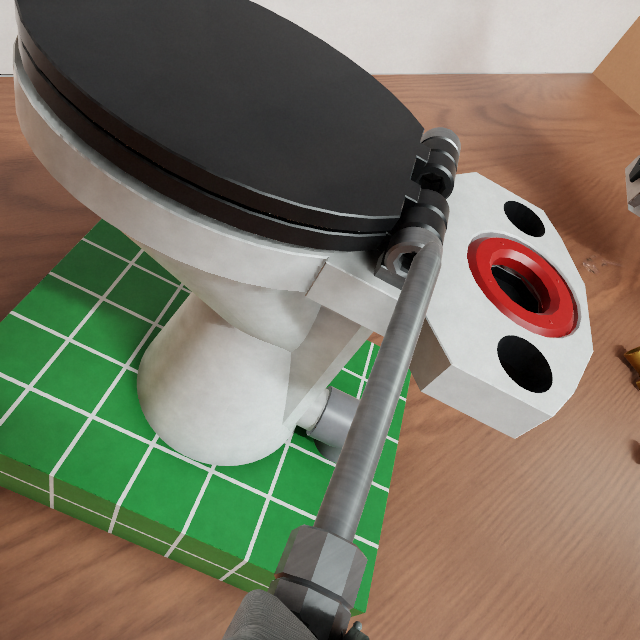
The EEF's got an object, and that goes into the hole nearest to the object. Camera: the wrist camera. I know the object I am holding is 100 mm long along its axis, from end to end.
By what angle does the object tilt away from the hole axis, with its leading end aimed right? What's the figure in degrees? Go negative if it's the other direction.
5

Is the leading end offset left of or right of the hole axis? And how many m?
right, 0.0039 m

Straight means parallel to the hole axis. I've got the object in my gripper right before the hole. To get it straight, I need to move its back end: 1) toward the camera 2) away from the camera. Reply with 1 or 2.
1

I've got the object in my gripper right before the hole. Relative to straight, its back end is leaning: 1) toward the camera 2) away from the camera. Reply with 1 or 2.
2

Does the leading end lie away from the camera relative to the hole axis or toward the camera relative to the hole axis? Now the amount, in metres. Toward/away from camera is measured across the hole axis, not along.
toward, 0.0093 m

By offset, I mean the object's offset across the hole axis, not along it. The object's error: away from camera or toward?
Toward the camera.
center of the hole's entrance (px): (430, 185)
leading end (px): (433, 244)
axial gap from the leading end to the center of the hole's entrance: 0.0383 m
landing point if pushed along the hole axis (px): (450, 157)
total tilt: 7°
